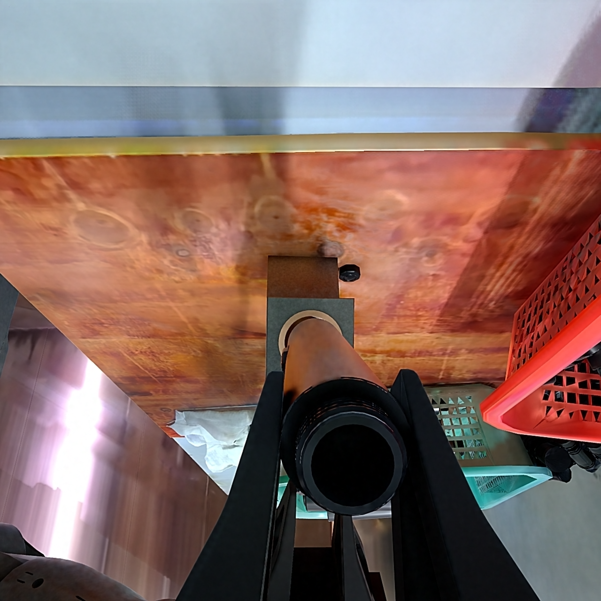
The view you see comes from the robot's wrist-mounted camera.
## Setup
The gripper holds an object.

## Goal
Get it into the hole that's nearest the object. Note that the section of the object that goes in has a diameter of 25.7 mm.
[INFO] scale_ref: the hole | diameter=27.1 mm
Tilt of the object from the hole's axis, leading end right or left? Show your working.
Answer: Leading end at (314, 345)
50 mm back along its center line: (320, 363)
If it were straight, that would be at (328, 354)
The difference has a component of 7.7 px left
At about 2.68 px/mm, that's 7.7 / 2.68 = 2.9 mm
Its back end leans asin(2.9 / 50) = 3° that way, so its leading end points right
So: Right
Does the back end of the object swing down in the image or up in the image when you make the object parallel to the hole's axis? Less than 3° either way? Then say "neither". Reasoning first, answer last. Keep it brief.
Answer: Leading end at (314, 345)
50 mm back along its center line: (320, 363)
If it were straight, that would be at (328, 354)
The difference has a component of 9.0 px down in the image
At about 2.71 px/mm, that's 9.0 / 2.71 = 3.3 mm
Its back end leans asin(3.3 / 50) = 4° that way, so its leading end points up in the image
So: Up
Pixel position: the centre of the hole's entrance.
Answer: (311, 342)
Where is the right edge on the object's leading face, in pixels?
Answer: (342, 345)
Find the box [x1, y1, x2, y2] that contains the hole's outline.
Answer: [284, 316, 337, 369]
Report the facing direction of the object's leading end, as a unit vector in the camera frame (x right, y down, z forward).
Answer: [-0.01, -0.05, 1.00]
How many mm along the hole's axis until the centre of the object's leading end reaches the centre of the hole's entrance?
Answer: Can't tell exactly when looking along the axis: probably 9 to 36 mm. A side view would help.
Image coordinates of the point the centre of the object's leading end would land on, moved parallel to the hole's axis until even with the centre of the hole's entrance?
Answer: (310, 342)
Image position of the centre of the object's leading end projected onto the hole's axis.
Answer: (315, 345)
